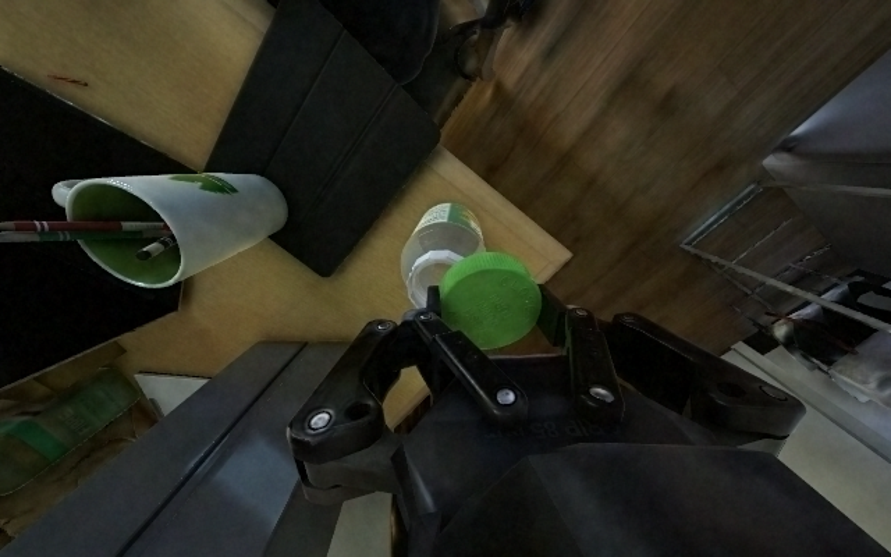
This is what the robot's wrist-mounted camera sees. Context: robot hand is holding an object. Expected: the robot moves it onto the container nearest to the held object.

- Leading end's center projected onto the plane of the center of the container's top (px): (481, 273)
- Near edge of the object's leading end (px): (488, 251)
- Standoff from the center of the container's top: 32.7 mm
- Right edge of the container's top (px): (475, 289)
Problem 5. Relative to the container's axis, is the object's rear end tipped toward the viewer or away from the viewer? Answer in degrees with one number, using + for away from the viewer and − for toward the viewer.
7
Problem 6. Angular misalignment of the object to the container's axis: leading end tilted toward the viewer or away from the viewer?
Toward
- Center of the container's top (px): (440, 288)
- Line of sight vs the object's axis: 37°
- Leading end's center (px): (485, 294)
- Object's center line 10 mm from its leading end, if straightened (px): (486, 302)
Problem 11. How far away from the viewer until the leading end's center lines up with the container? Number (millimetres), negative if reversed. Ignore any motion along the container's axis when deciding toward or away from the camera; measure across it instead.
13.5
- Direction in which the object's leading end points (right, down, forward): [-0.05, -0.53, 0.85]
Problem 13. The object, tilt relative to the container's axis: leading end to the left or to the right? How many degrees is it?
Left, 6°
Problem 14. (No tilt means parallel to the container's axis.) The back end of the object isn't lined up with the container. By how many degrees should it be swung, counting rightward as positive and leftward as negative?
-6°
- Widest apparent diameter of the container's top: 69 px
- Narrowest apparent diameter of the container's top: 60 px
